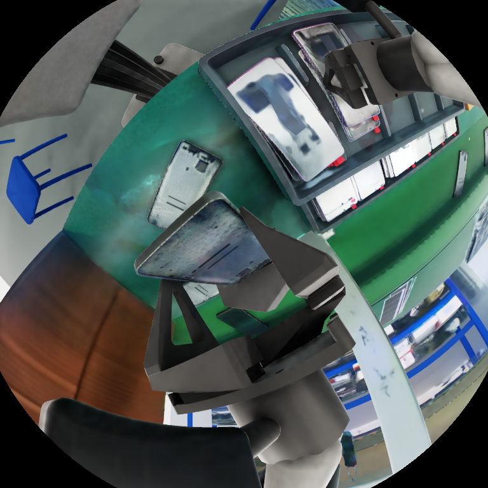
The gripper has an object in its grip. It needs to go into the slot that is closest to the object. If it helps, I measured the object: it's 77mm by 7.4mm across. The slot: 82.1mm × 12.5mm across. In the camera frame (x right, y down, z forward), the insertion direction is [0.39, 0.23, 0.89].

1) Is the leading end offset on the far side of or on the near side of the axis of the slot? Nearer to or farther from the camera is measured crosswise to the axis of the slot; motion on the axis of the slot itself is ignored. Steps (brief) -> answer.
Leading end at (256, 268), slot at (247, 270)
Gap along the axis ≈ 13.6 mm
Pushed straight in, it lands at (259, 269)
Its miss has a component of 10.4 px to the near side
Scale that way ≈ 0.67 px/mm
Offset = 10.4 / 0.67 = 15.5 mm
=> near side

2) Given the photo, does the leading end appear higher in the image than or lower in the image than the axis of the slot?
higher

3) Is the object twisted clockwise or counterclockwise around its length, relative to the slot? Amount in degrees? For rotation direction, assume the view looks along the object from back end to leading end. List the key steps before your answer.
Across its leading end, its midline runs from (235, 282) to (277, 252)
Matched to the slot, that would run from (234, 279) to (279, 255)
So it's rolled about 8° counterclockwise
=> 8° counterclockwise

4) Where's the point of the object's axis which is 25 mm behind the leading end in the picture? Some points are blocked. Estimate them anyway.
(249, 265)

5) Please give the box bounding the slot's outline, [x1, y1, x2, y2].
[222, 253, 275, 286]

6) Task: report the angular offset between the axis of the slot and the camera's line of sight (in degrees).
23

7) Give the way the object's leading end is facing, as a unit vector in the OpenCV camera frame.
[0.37, 0.23, 0.90]
